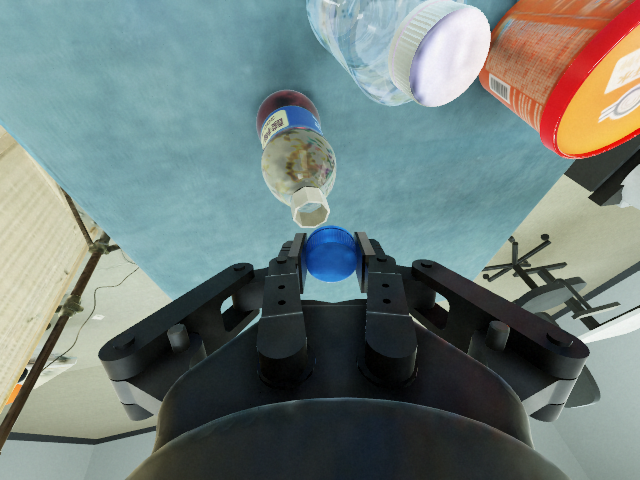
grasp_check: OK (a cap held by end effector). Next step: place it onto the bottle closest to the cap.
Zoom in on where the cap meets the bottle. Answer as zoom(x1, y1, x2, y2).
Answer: zoom(270, 170, 380, 280)
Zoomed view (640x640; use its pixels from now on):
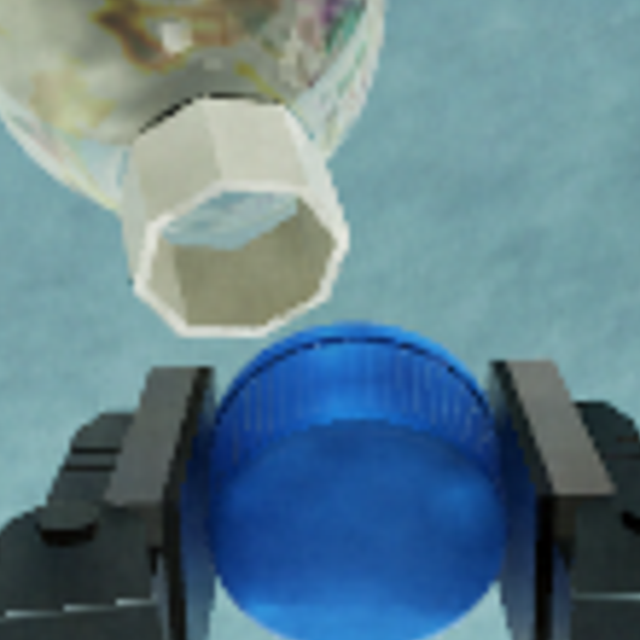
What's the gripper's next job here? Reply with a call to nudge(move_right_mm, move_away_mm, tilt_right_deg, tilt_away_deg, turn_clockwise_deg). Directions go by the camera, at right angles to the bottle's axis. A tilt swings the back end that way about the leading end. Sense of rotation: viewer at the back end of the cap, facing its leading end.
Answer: nudge(-6.5, -8.3, 8, 19, 0)
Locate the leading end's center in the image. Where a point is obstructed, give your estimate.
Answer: (352, 445)
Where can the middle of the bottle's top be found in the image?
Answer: (241, 263)
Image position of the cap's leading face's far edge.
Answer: (375, 556)
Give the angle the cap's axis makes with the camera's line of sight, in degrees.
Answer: 33
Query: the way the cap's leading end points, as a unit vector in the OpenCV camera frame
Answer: [0.01, -0.53, 0.85]
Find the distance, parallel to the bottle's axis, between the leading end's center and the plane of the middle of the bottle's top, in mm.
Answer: 23.2 mm
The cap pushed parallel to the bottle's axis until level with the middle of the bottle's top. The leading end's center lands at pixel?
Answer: (308, 297)
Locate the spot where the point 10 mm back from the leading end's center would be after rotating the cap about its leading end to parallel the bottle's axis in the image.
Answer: (374, 518)
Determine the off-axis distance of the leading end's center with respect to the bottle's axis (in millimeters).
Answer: 10.5
